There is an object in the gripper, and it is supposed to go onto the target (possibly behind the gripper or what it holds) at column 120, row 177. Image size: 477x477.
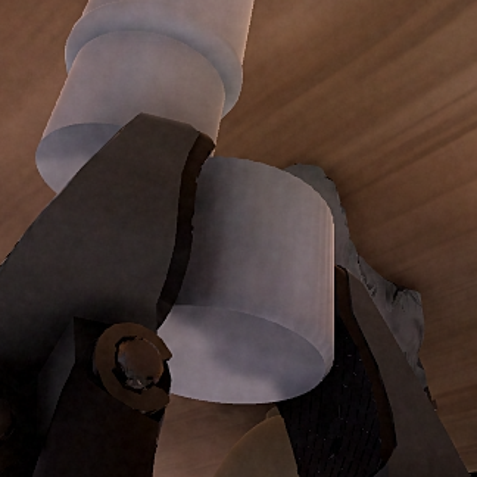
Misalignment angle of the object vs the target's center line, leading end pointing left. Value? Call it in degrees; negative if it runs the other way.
2
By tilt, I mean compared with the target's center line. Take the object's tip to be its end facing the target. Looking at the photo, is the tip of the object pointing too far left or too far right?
It's pointing too far left.
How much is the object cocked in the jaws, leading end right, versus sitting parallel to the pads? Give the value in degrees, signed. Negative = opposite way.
0
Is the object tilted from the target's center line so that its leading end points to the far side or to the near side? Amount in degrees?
2° to the far side
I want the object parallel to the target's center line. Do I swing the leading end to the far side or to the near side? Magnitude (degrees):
2° to the near side
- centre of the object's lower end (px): [229, 220]
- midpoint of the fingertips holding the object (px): [208, 230]
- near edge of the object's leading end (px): [250, 159]
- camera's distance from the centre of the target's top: 13.3 cm
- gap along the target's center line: 4.6 mm
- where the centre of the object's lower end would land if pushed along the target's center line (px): [233, 197]
